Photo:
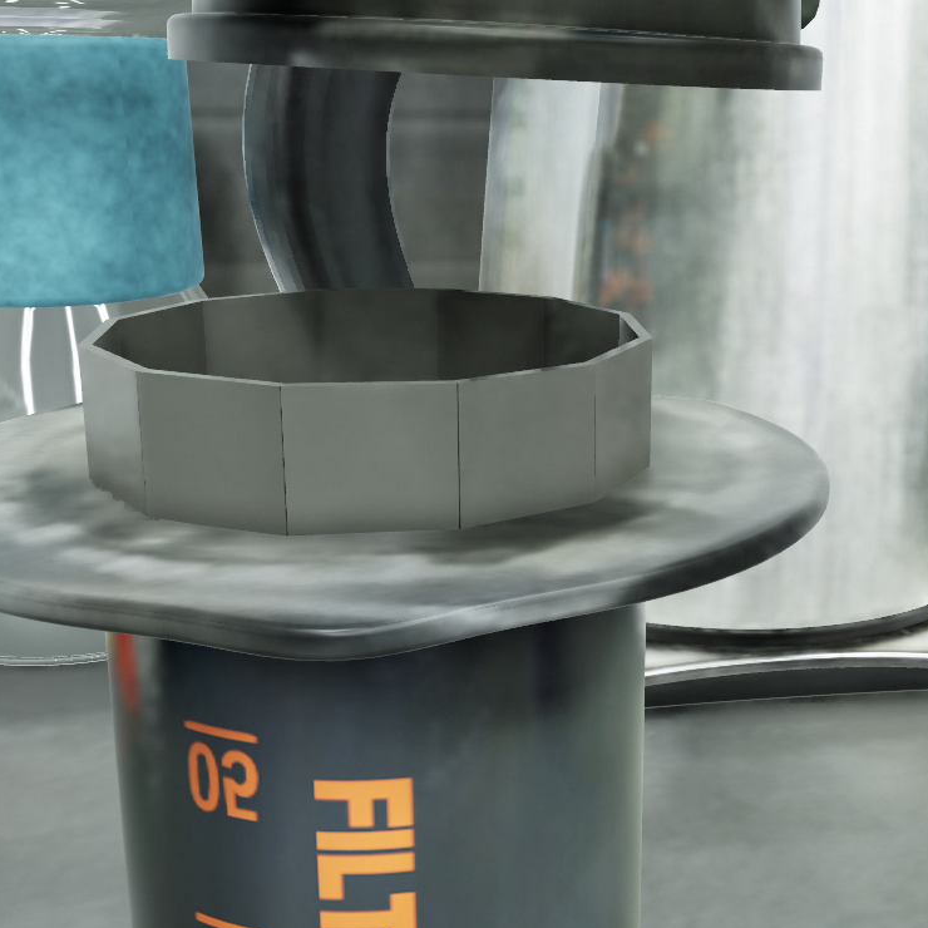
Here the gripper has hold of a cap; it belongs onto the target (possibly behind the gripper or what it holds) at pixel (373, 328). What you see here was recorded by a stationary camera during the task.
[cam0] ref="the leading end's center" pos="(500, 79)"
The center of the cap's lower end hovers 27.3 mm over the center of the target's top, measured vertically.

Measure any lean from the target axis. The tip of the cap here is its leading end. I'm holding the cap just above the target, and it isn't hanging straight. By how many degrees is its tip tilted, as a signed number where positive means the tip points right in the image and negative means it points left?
-2°
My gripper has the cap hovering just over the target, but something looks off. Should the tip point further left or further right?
Further right.
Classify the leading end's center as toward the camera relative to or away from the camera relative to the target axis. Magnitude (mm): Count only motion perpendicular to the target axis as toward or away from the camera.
away, 10.8 mm
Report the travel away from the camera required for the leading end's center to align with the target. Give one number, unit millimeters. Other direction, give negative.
-10.8
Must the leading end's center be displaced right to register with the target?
no
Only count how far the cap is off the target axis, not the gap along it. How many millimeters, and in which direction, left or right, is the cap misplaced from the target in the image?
15.1 mm, right
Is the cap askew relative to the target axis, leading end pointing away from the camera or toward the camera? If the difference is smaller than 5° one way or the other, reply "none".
none
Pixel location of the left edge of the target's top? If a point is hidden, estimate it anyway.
(84, 330)
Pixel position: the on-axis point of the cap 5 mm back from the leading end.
(501, 34)
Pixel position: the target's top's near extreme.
(359, 387)
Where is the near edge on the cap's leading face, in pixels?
(517, 80)
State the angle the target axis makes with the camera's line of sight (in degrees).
80°
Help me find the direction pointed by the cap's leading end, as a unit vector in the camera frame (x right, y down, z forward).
[-0.04, 0.96, 0.26]
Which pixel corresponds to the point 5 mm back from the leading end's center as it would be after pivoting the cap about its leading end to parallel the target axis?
(499, 34)
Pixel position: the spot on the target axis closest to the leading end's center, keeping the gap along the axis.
(365, 78)
